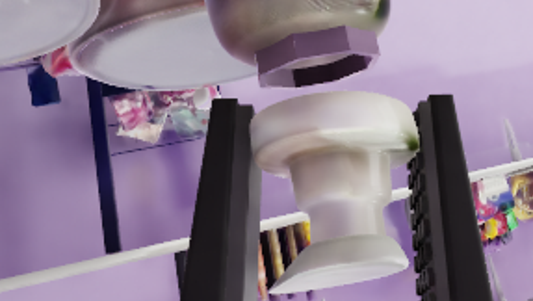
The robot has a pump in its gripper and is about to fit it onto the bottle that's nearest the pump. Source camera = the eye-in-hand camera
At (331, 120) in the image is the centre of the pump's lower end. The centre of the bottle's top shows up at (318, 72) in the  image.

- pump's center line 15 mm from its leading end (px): (337, 198)
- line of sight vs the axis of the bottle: 76°
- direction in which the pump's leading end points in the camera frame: [-0.09, -0.89, 0.45]
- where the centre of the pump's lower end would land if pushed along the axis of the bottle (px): (319, 64)

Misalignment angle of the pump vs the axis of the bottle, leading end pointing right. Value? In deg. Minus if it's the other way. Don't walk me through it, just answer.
8

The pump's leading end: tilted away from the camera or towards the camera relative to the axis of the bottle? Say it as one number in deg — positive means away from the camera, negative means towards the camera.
10

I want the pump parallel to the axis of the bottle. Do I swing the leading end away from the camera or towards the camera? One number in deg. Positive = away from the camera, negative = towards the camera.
-10

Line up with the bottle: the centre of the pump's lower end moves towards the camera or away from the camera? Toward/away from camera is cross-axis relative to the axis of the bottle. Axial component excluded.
away
